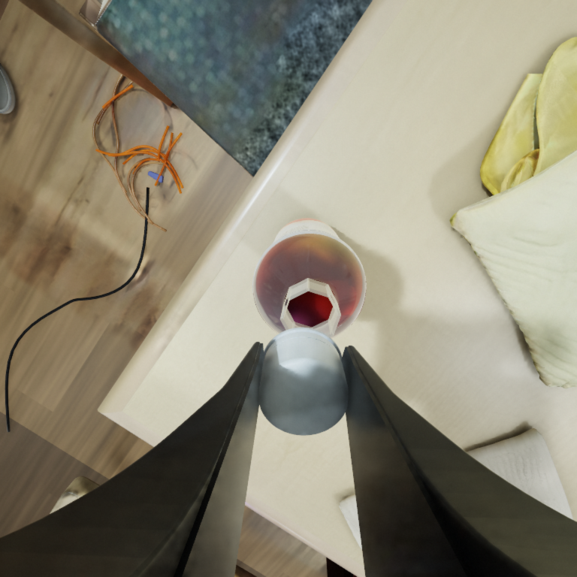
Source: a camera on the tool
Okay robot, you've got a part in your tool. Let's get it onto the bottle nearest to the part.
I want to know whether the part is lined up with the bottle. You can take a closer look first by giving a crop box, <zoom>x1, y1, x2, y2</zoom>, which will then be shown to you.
<zoom>230, 250, 400, 420</zoom>
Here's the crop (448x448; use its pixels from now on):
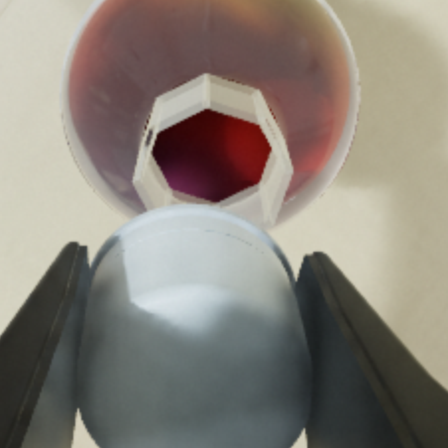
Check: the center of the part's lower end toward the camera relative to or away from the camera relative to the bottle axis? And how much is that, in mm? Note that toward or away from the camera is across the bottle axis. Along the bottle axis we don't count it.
14 mm away
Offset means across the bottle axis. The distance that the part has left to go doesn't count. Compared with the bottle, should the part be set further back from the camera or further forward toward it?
Further forward
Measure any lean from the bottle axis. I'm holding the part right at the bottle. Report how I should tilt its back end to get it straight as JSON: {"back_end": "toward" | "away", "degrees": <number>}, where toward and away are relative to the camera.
{"back_end": "toward", "degrees": 6}
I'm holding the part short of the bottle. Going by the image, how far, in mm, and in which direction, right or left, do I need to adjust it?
3 mm, right
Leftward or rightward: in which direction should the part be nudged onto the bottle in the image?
Rightward
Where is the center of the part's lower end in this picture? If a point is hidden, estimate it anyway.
(190, 299)
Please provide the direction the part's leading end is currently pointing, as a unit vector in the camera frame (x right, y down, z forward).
[0.02, -0.33, 0.94]
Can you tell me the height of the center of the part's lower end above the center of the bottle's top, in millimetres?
16
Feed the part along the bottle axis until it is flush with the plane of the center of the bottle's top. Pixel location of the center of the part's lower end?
(191, 257)
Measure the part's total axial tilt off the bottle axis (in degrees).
6
